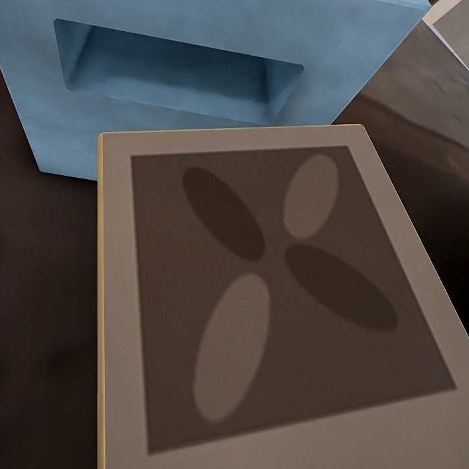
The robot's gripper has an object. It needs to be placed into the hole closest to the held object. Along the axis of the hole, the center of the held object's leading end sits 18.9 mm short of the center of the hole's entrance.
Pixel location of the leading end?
(227, 150)
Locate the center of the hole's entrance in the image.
(175, 78)
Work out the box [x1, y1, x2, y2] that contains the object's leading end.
[97, 121, 364, 176]
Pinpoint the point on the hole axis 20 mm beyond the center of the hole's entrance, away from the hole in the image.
(166, 141)
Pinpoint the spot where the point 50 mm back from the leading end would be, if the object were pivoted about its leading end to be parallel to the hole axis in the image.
(222, 446)
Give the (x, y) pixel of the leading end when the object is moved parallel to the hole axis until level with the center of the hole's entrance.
(228, 91)
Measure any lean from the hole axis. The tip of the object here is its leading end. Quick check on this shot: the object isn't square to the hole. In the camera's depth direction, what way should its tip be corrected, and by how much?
Away from the camera, 6°
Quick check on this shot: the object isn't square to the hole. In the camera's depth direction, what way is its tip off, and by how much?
Toward the camera, 6°
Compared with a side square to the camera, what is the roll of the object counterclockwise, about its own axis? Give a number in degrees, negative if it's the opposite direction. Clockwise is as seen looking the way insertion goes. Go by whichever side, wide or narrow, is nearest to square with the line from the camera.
-21
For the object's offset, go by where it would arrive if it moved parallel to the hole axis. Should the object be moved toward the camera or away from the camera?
toward the camera
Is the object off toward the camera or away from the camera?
away from the camera
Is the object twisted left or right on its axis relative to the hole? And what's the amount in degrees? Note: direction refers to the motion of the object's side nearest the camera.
0°
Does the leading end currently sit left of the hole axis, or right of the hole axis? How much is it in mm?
Right, 14.1 mm
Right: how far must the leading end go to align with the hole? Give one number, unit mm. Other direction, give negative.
-14.1
